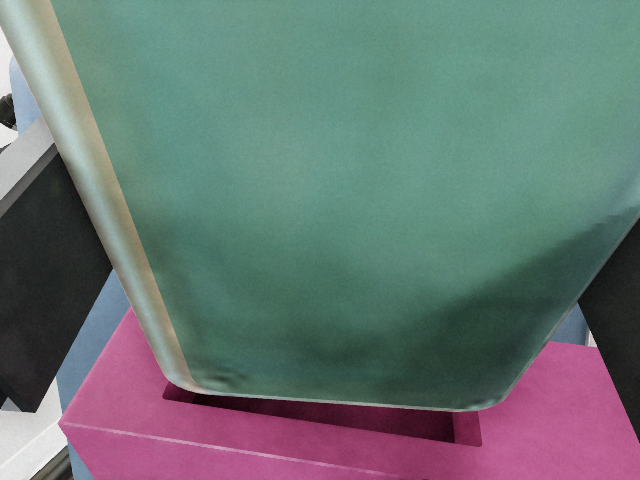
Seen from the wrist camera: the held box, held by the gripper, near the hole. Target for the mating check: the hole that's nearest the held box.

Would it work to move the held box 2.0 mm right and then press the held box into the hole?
No. That move goes the wrong way. Swing the held box's rear end 6.2° farther from the camera, pivoting on its leading end. Roll it 4.6° clockwise, as seen from its rear end. Move the held box 2.0 mm left. Then guide it straight in.
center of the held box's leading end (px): (332, 364)
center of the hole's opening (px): (323, 381)
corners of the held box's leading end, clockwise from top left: (208, 321), (461, 338), (475, 415), (188, 394)
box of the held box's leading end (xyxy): [188, 321, 475, 415]
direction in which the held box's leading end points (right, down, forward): [-0.03, 0.69, 0.72]
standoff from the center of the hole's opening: 6.9 mm
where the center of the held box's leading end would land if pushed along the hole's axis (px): (331, 380)
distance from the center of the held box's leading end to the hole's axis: 2.0 mm
